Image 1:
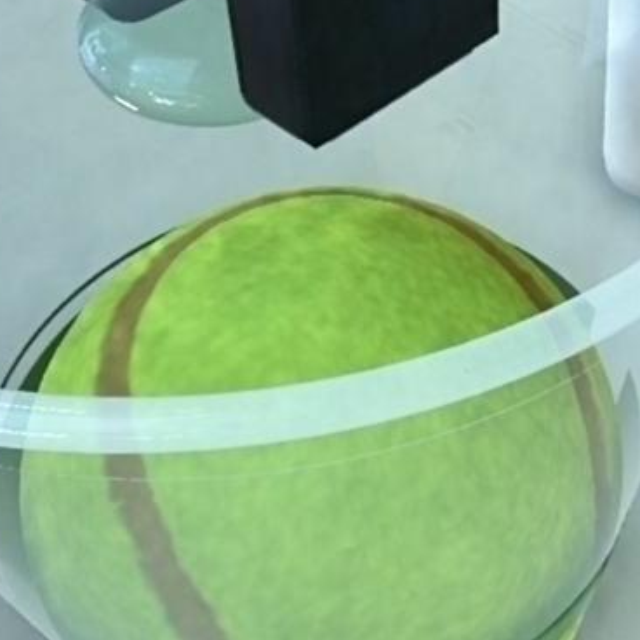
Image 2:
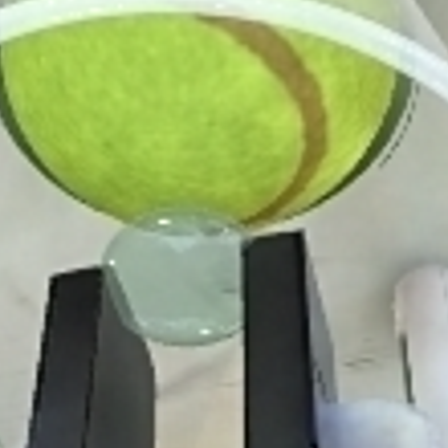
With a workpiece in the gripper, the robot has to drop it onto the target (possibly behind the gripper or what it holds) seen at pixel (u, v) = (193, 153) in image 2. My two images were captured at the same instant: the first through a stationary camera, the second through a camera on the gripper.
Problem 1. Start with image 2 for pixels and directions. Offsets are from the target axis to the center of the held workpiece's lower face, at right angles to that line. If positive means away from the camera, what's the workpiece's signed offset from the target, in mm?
-4 mm

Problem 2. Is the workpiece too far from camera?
No
